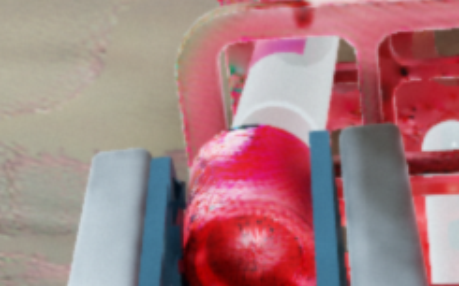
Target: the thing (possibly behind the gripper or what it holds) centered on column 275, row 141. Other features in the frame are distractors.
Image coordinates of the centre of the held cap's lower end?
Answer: [256, 182]

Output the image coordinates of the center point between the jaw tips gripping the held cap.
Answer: [256, 212]

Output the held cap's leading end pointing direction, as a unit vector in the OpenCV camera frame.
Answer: [0.03, -0.43, 0.90]

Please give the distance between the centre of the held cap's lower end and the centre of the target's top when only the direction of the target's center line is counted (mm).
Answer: 18.3

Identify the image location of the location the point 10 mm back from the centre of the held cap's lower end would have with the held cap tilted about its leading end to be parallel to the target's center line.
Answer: [244, 229]

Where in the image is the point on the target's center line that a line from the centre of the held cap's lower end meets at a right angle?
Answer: [258, 216]

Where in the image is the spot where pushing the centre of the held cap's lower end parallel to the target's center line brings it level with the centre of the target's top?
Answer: [274, 109]

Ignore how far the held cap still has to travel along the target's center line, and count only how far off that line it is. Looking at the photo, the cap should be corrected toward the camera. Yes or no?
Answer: No

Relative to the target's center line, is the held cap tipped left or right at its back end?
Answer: Right

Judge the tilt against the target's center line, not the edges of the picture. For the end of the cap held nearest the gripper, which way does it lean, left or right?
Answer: right

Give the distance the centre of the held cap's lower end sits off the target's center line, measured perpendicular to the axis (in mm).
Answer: 4.3
